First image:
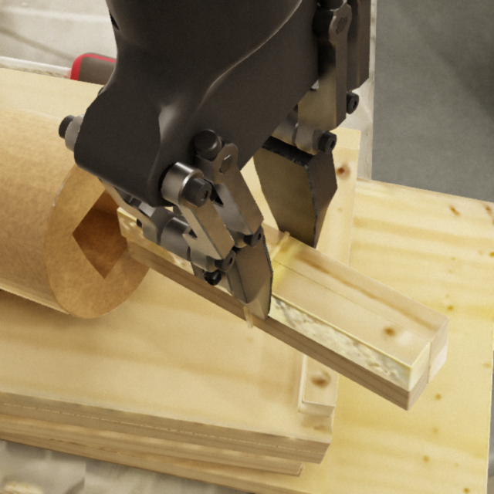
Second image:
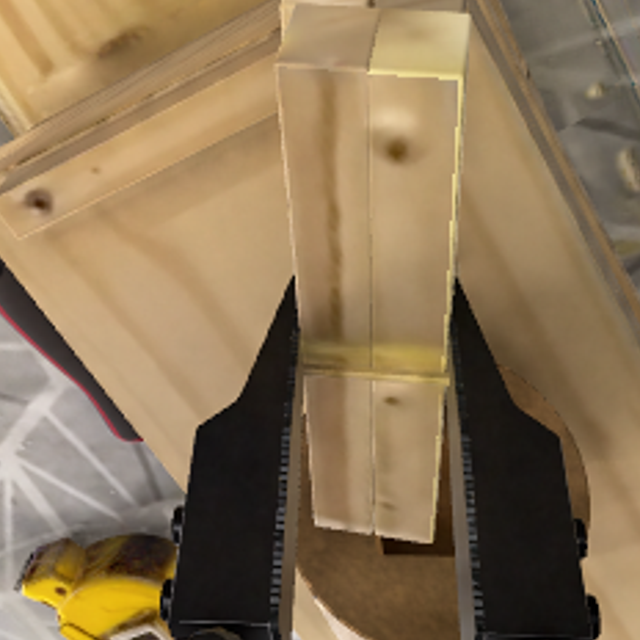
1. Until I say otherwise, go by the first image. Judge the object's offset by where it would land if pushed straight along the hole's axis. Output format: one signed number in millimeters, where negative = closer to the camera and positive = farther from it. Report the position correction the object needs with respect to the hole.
-5.2
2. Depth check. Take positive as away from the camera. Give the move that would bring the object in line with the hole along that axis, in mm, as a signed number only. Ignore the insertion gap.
-5.2
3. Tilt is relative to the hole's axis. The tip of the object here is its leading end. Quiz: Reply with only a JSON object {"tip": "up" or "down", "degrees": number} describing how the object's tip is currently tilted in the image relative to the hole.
{"tip": "up", "degrees": 10}
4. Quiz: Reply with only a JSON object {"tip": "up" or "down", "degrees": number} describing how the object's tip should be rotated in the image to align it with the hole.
{"tip": "down", "degrees": 10}
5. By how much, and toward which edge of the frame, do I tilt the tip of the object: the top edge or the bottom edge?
10° toward the bottom edge
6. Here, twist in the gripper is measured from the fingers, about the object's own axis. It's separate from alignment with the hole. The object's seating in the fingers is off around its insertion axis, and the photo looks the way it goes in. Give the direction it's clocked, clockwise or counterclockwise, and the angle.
clockwise, 8°
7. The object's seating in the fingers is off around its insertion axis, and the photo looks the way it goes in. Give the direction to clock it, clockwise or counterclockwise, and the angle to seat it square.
counterclockwise, 8°
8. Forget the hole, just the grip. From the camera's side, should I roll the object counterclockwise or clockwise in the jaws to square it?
counterclockwise
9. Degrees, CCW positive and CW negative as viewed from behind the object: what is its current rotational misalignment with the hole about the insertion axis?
-7°
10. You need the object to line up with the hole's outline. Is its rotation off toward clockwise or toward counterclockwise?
It's off toward clockwise.
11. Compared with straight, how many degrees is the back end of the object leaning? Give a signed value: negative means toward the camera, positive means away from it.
+7°
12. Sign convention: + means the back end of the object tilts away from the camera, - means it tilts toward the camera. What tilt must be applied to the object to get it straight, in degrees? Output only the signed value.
-7
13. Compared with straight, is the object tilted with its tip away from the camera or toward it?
It's tilted with its tip toward the camera.
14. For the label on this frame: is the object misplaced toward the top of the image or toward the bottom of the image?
Top
